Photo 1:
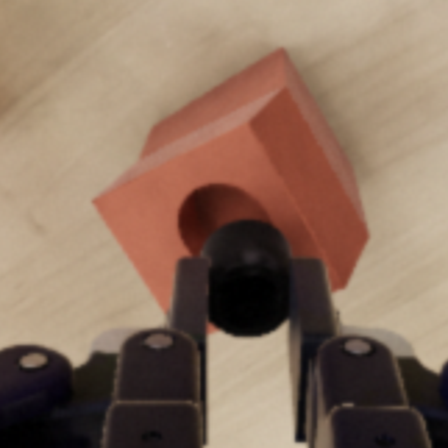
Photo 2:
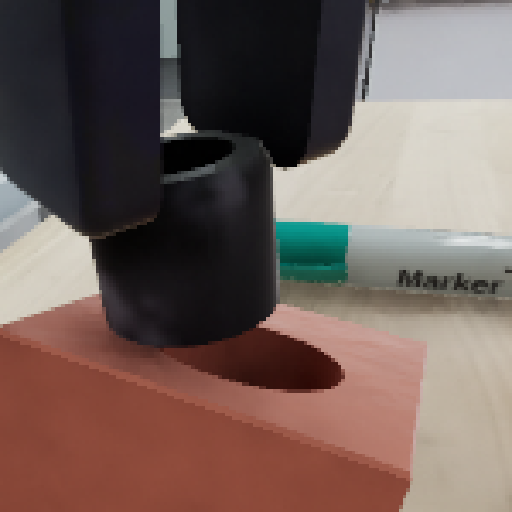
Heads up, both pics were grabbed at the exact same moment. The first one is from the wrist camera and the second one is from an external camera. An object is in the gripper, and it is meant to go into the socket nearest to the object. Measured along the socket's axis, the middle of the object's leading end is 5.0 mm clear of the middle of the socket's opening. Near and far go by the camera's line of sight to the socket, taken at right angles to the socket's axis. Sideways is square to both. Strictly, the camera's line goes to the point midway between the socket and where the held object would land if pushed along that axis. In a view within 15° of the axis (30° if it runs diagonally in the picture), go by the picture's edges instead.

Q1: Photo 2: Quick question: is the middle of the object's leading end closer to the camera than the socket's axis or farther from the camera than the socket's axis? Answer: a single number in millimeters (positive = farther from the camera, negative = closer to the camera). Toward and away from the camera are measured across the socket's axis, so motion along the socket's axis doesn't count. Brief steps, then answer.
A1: Photo 2: leading end at (190, 301), socket at (244, 349)
Photo 1: leading end at (246, 259), socket at (225, 230)
Let g be the gap along the axis, d the offset away from photo 2's camera, and s the offset to the right in photo 2
s ≈ -7.4 mm
In photo 2 it looks 4.0 mm out along the axis: 0.95 g + 0.3 d + 0.01 s = 4.0
In photo 1 it looks 2.0 mm out along the axis: 0.58 g + 0.8 d - 0.13 s = 2.0
Solving: g = 5.0 mm, d = -2.3 mm
Answer: -2.3

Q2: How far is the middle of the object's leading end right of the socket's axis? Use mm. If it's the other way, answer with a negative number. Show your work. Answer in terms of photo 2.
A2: Leading end at (190, 301), socket at (244, 349)
Gap along the axis ≈ 5.0 mm
Pushed straight in, it lands at (181, 341)
Its miss has a component of 62.7 px left
Scale that way ≈ 8.48 px/mm
Offset = 62.7 / 8.48 = 7.4 mm
Answer: -7.4

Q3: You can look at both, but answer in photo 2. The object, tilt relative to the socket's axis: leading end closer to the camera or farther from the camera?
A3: farther

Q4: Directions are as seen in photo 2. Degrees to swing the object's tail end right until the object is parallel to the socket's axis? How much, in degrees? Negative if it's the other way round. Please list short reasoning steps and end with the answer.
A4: Leading end at (190, 301)
10 mm back along its center line: (179, 219)
If it were straight, that would be at (208, 215)
The difference has a component of 25.8 px left
At about 9.12 px/mm, that's 25.8 / 9.12 = 2.8 mm
Its tail end leans asin(2.8 / 10) = 16° that way, so its leading end points right
Answer: 16
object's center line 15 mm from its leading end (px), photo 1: (248, 296)
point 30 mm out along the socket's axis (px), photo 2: (310, 84)
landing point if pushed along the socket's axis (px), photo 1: (253, 248)
